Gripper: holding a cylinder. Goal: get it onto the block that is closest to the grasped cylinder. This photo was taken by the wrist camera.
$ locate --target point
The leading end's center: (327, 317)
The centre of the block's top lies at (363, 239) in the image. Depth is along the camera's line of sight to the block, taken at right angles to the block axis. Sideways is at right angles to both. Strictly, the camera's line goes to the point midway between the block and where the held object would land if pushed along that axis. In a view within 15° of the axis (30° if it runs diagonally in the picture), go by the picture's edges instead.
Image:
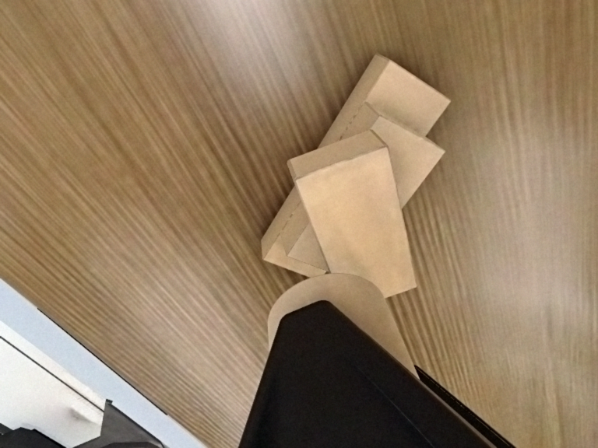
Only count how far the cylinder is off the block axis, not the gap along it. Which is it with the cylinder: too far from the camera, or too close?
Too close to the camera, 10.3 mm.
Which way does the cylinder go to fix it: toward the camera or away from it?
Away from the camera, 10.3 mm.
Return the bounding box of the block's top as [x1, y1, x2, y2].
[293, 142, 417, 313]
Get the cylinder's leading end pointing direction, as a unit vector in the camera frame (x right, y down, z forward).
[-0.12, -0.54, 0.83]
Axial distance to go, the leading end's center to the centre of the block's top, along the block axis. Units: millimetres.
35.5 mm
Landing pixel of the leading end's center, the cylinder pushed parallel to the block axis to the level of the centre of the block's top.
(302, 237)
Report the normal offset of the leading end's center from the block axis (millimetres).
20.7 mm
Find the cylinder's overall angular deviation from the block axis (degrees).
2.2 degrees
